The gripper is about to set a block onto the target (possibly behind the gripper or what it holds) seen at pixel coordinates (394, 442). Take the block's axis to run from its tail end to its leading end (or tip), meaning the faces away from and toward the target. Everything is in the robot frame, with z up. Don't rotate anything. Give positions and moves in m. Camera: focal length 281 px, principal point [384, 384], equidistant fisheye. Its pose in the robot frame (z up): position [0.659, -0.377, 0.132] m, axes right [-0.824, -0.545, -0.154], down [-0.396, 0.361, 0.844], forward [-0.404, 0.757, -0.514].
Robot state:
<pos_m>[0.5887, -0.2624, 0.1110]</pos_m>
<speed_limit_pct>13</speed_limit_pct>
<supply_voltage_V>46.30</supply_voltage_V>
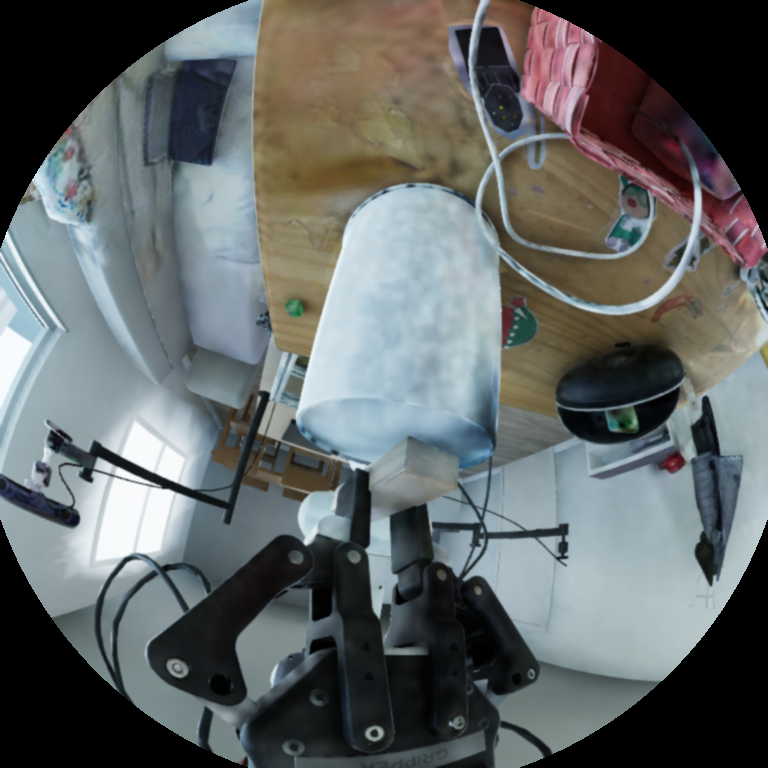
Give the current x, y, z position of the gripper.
[0.5887, -0.2624, 0.1110]
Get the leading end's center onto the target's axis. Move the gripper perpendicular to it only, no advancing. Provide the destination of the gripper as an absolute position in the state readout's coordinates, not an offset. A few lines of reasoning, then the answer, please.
Now at [0.5887, -0.2624, 0.1110]
Move by [0.0118, -0.0207, 0.0000]
x: 0.5887 + 0.0118 = 0.6005
y: -0.2624 - 0.0207 = -0.2831
z: 0.1110 + 0.0000 = 0.1110
So: [0.6005, -0.2831, 0.1110]
